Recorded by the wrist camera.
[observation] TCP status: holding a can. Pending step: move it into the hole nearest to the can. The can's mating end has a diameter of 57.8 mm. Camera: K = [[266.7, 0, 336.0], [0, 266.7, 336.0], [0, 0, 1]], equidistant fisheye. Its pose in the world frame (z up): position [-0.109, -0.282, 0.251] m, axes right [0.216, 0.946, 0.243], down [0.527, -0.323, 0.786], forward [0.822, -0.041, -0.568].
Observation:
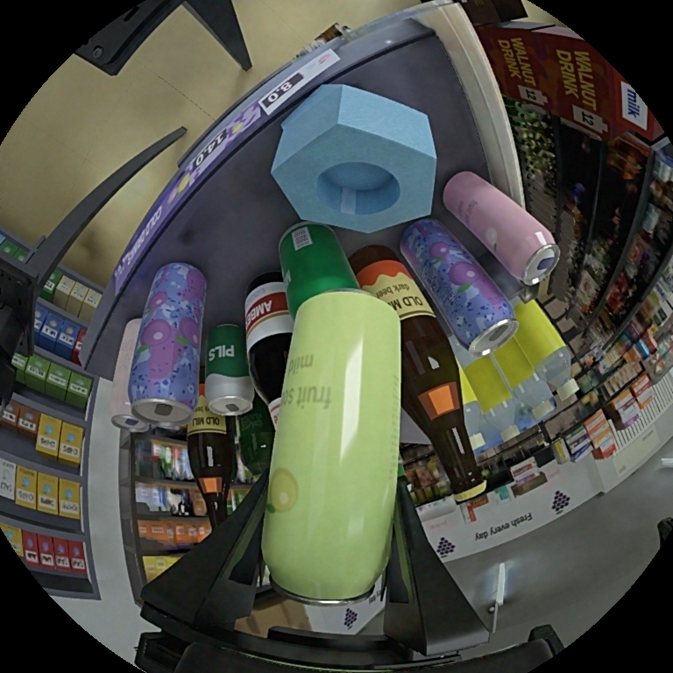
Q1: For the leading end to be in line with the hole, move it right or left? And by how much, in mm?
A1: Right, 1.0 mm
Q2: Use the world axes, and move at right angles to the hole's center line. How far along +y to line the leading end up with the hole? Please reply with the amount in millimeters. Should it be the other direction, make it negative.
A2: 0.9
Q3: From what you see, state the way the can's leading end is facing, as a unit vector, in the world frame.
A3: [-0.06, 0.35, -0.93]
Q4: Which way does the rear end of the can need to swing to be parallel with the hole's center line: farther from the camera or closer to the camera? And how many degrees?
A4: Farther, 19°
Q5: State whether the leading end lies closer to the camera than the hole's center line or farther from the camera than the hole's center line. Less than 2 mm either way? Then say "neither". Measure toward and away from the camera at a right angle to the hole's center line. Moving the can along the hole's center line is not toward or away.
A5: neither
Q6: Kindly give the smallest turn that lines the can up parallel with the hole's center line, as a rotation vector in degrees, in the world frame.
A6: [3, 18, 7]
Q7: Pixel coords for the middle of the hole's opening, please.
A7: (357, 191)
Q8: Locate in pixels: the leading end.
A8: (348, 311)
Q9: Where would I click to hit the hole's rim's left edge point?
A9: (314, 190)
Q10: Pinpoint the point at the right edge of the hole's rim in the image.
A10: (400, 195)
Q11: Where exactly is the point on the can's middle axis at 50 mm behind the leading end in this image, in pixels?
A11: (341, 396)
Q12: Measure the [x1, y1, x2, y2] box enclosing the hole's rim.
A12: [314, 161, 400, 214]
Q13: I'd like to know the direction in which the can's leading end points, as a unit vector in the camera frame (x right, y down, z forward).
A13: [0.09, -0.88, 0.46]
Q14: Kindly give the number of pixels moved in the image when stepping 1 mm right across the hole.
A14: 1.4
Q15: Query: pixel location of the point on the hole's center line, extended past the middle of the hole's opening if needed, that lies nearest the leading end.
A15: (350, 311)
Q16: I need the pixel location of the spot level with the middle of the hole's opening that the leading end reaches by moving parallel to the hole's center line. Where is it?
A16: (356, 190)
